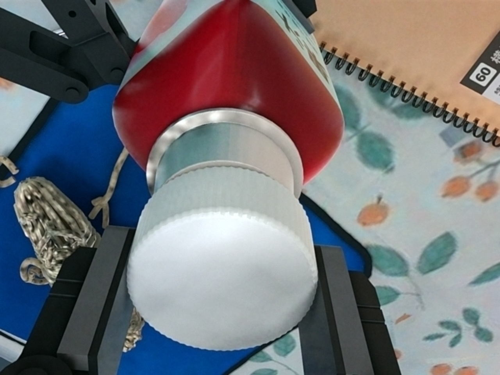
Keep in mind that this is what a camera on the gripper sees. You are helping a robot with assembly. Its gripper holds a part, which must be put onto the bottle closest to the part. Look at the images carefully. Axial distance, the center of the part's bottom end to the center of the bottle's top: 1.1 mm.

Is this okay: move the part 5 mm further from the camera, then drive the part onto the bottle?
No. That move goes the wrong way. Move the part 5 mm nearer to the camera. Then push it straight on.
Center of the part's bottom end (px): (224,240)
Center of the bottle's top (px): (222,220)
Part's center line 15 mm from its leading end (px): (222,284)
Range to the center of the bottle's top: 12.0 cm
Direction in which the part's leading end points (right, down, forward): [-0.01, -0.54, 0.84]
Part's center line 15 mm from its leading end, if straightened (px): (221,286)
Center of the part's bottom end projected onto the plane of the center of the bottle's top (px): (224,237)
